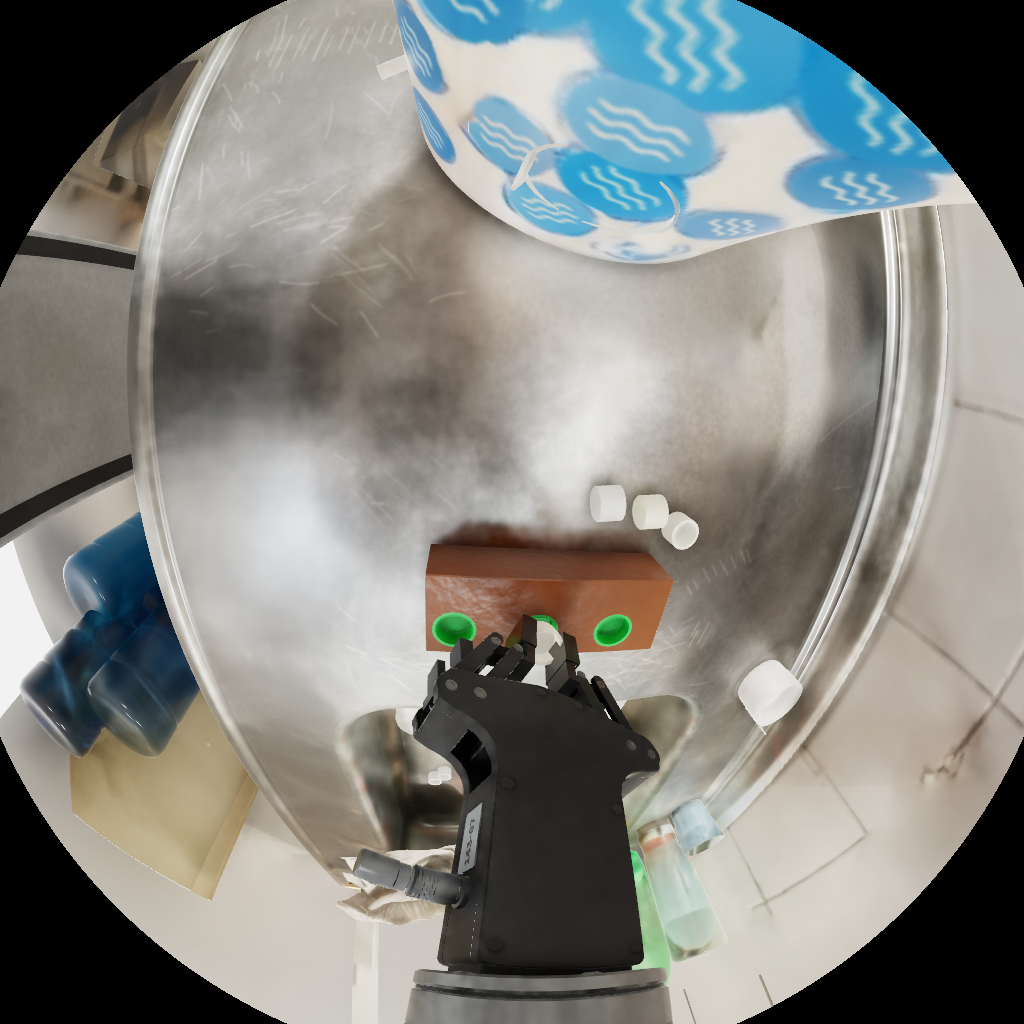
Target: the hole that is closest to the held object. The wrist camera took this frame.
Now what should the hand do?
Tilt the held object's rear end 6° left and 21° farther from the camera, pivoting on its leading end. Move the held object 3 mm farther from the camera. Then push it straight in.
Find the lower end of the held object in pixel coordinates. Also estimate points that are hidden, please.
(538, 638)
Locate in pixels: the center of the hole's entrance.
(537, 632)
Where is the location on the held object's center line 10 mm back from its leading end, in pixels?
(542, 644)
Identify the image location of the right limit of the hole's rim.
(555, 627)
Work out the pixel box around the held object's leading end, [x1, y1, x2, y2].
[519, 620, 556, 655]
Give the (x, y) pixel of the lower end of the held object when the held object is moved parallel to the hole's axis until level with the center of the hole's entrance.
(535, 627)
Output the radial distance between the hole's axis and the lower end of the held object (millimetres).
3 mm
